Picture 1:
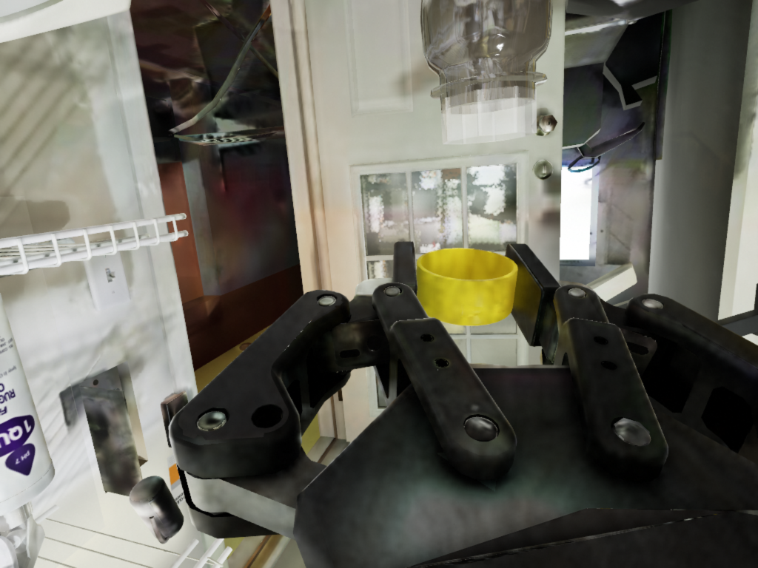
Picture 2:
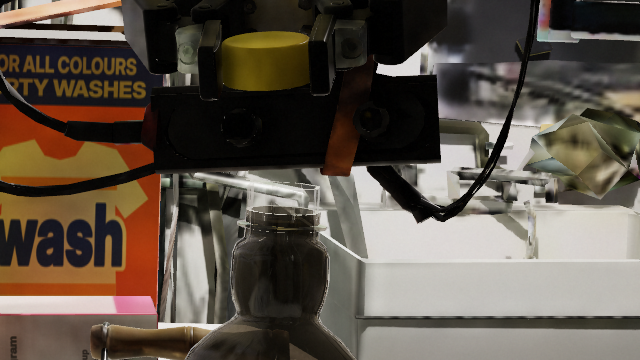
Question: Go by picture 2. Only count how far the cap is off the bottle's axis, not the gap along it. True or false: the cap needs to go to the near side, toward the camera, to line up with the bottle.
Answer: False
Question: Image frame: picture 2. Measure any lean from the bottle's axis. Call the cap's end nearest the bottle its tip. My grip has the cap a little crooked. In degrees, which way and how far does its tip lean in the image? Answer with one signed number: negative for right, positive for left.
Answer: -5.2°
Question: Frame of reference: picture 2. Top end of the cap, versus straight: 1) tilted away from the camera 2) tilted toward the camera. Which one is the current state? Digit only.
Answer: 2
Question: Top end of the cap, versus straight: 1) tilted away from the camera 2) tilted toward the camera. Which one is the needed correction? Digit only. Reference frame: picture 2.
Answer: 1
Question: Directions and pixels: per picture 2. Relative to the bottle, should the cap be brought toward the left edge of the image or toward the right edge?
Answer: It should be brought toward the right edge.
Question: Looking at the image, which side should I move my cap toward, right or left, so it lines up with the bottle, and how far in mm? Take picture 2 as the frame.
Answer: Right, 8 mm
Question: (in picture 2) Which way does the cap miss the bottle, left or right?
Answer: left
